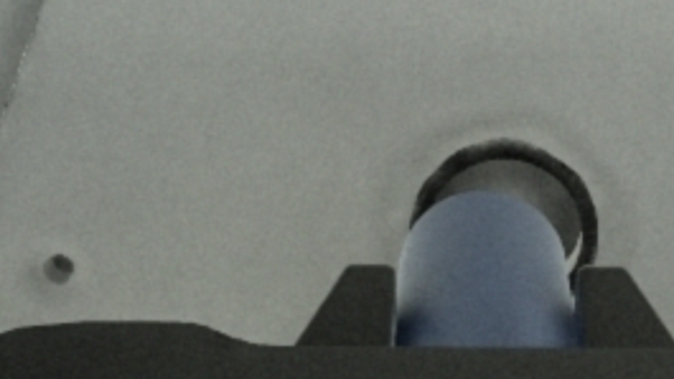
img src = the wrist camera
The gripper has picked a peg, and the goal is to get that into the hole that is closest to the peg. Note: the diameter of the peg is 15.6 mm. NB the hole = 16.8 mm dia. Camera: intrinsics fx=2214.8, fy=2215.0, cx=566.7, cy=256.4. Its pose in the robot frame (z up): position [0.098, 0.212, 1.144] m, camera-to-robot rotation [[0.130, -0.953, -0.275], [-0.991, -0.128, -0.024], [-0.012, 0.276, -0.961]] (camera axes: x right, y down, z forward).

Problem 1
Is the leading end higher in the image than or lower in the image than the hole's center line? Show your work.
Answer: Leading end at [482, 269], hole at [504, 234]
Gap along the axis ≈ 34.2 mm
Pushed straight in, it lands at [498, 180]
Its miss has a component of 53.8 px toward the top of the picture
Scale that way ≈ 8.87 px/mm
Offset = 53.8 / 8.87 = 6.1 mm
Final answer: higher
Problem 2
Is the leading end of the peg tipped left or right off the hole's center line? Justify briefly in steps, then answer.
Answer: Leading end at [482, 269]
20 mm back along its center line: [485, 336]
If it were straight, that would be at [471, 335]
The difference has a component of 13.7 px right
At about 11.74 px/mm, that's 13.7 / 11.74 = 1.2 mm
Its rear end leans asin(1.2 / 20) = 3° that way, so its leading end points left
Final answer: left
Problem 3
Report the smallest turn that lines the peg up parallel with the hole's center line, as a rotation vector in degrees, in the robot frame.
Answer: [-3, 0, 0]
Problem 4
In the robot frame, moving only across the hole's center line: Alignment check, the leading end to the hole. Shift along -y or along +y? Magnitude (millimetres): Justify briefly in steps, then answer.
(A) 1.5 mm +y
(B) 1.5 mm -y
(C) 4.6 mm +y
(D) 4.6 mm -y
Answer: Move right ≈ 0.7 mm, along [0.13, -0.99, 0.00]
Move toward the bottom of the picture ≈ 6.1 mm, along [-0.99, -0.13, 0.00]
y: 0.7 × -0.99 + 6.1 × -0.13 = -1.5 mm
Final answer: B
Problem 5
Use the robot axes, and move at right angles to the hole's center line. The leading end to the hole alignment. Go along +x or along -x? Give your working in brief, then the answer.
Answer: Move right ≈ 0.7 mm, along [0.13, -0.99, 0.00]
Move toward the bottom of the picture ≈ 6.1 mm, along [-0.99, -0.13, 0.00]
x: 0.7 × 0.13 + 6.1 × -0.99 = -5.9 mm
Final answer: -x
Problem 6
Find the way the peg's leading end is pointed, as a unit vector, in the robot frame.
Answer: [0.00, 0.06, -1.00]
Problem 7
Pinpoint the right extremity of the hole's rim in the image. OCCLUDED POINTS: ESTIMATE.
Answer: [582, 234]
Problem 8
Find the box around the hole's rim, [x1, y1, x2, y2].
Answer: [428, 159, 582, 308]
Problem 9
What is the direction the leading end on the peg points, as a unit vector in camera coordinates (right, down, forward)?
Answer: [-0.05, -0.28, 0.96]
